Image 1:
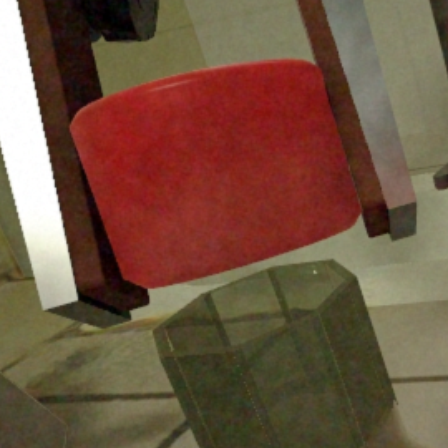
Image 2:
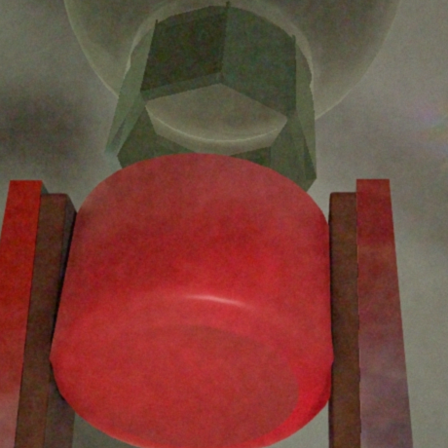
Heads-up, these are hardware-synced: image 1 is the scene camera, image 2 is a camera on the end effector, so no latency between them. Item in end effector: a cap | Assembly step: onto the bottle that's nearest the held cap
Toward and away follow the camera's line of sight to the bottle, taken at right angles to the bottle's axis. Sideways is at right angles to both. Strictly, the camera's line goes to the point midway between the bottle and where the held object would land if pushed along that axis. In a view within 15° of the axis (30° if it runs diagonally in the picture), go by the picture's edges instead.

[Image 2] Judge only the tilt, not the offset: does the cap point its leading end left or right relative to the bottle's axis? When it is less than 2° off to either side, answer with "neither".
neither
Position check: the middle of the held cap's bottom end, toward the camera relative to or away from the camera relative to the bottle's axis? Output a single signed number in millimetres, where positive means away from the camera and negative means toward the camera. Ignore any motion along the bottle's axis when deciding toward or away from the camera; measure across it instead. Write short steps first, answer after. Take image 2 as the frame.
Image 2: leading end at (203, 234), bottle at (210, 165)
Image 1: leading end at (254, 253), bottle at (255, 303)
Let g be the gap along the axis, d the offset away from image 2's camera, and s the offset to the right in image 2
s ≈ 0.0 mm
In image 2 it looks 8.5 mm out along the axis: 0.54 g + 0.84 d = 8.5
In image 1 it looks 6.3 mm out along the axis: 0.94 g + 0.32 d + 0.1 s = 6.3
Solving: g = 4.2 mm, d = 7.4 mm
=> 7.4
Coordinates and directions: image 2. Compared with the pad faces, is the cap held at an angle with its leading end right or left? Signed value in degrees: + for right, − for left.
0
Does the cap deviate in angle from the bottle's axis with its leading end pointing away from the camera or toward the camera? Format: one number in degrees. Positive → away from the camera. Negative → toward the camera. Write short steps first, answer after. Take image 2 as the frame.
If it were straight, the cap would be seen about 36° from end-on
It's seen about 48° from end-on
Its back end leans 48 - 36 = 12° away from the camera, so its leading end points toward the camera
=> -12
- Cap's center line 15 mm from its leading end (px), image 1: (219, 145)
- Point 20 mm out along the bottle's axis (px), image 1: (198, 152)
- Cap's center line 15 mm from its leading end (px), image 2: (195, 332)
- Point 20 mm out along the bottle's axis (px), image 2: (200, 265)
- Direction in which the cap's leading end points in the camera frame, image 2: [0.04, -0.72, 0.69]
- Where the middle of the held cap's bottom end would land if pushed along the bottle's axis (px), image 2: (205, 215)
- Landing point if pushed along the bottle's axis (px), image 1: (265, 281)
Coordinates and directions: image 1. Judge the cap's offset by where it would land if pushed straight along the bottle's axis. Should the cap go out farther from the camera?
No
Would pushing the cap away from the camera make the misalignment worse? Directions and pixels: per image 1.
Yes
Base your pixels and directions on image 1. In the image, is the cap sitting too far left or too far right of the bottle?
Right
